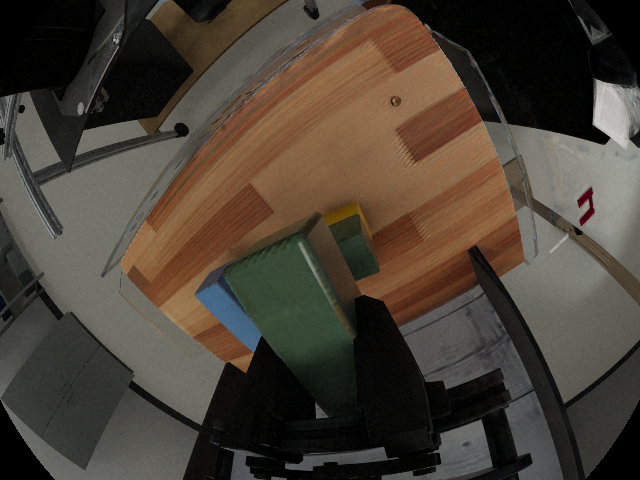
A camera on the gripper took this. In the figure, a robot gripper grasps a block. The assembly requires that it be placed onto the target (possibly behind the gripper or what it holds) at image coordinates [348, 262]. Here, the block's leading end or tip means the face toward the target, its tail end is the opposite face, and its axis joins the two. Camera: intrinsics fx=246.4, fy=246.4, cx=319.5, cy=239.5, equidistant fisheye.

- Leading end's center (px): (336, 316)
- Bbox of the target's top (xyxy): [312, 230, 382, 289]
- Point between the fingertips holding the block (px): (330, 327)
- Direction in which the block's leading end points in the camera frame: [0.17, -0.30, 0.94]
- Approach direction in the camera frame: [0.09, -0.47, 0.88]
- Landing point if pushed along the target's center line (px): (338, 261)

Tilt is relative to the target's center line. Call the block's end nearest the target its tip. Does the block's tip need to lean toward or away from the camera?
It needs to lean toward the camera.

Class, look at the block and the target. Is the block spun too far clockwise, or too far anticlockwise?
clockwise

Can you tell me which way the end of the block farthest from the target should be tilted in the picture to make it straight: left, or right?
Right

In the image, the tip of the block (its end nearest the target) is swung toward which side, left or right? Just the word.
right
